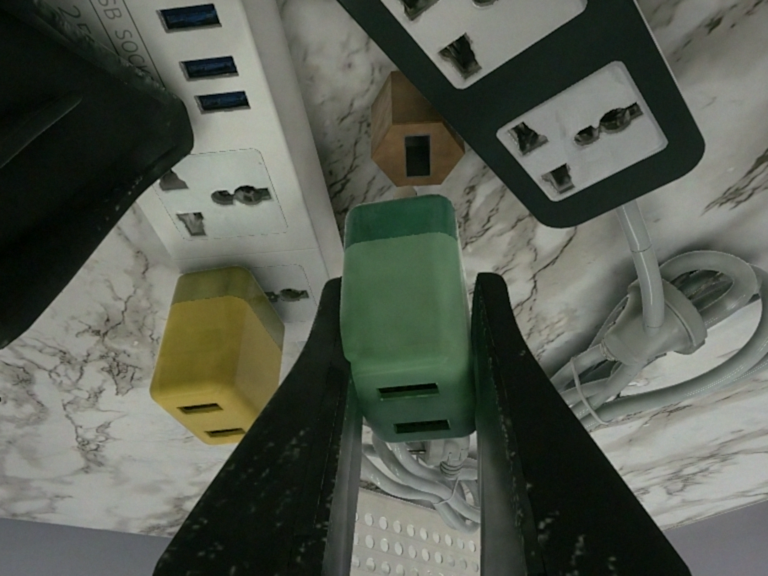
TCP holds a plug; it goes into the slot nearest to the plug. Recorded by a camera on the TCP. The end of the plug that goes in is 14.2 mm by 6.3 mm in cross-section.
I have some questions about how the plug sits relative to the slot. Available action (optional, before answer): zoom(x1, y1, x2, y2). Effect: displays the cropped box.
zoom(190, 40, 540, 390)
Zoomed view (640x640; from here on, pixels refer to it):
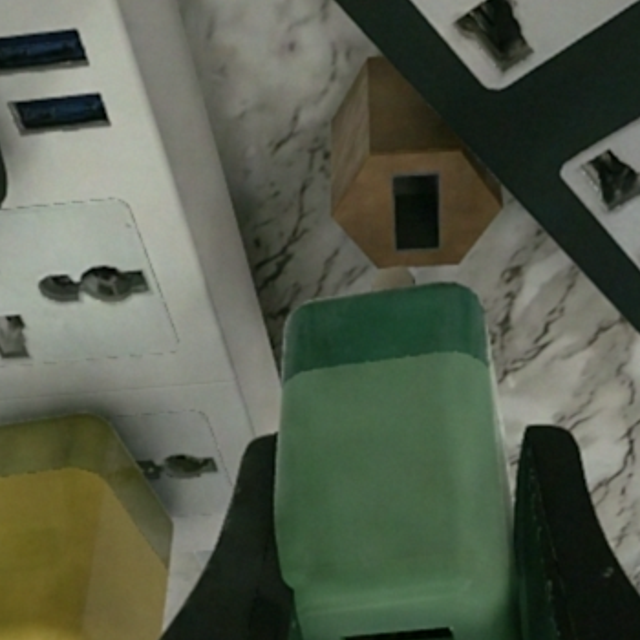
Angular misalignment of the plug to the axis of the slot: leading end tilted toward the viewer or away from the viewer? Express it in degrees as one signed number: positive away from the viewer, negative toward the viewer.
0
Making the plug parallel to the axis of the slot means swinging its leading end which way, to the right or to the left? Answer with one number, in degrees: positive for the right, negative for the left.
0
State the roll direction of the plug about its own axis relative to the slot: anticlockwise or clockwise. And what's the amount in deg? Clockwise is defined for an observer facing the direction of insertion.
Anticlockwise, 8 degrees
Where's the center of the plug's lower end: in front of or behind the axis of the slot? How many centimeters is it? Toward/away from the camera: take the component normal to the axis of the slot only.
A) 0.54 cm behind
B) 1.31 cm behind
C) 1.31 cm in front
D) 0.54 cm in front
A
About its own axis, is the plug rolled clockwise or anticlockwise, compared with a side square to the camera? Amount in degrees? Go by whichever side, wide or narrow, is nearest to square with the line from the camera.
Anticlockwise, 9 degrees
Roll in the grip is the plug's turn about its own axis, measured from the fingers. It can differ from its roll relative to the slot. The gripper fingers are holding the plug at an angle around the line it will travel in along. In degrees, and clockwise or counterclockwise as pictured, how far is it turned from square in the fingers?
10 degrees, counterclockwise
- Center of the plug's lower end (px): [400, 299]
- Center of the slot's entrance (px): [416, 213]
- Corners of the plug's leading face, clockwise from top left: [374, 269], [410, 263], [425, 328], [392, 332]
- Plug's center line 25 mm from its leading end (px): [404, 430]
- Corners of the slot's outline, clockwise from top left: [392, 176], [438, 174], [439, 247], [396, 250]
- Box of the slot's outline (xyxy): [392, 174, 439, 250]
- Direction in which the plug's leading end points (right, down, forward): [0.00, -0.81, 0.59]
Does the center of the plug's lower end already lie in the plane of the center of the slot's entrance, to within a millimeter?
No
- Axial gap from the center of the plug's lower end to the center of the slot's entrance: 1.30 cm
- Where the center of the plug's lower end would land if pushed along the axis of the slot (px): [398, 240]
